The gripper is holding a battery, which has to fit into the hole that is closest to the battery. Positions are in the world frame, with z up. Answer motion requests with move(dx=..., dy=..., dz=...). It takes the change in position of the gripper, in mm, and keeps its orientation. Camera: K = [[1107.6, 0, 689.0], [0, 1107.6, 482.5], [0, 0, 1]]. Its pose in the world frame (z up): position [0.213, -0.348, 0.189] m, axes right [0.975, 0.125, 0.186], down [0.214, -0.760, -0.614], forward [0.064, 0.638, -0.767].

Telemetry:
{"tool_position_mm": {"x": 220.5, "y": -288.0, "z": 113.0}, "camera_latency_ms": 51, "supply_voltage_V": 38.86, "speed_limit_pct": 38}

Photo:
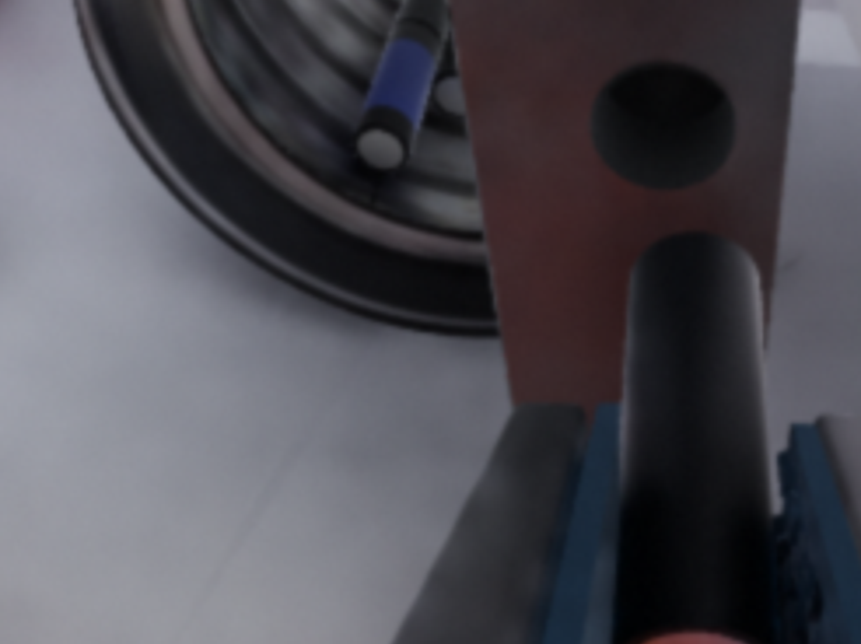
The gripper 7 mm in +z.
move(dx=0.0, dy=0.0, dz=7.0)
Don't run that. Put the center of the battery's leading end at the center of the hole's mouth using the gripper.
move(dx=-6.9, dy=13.1, dz=8.2)
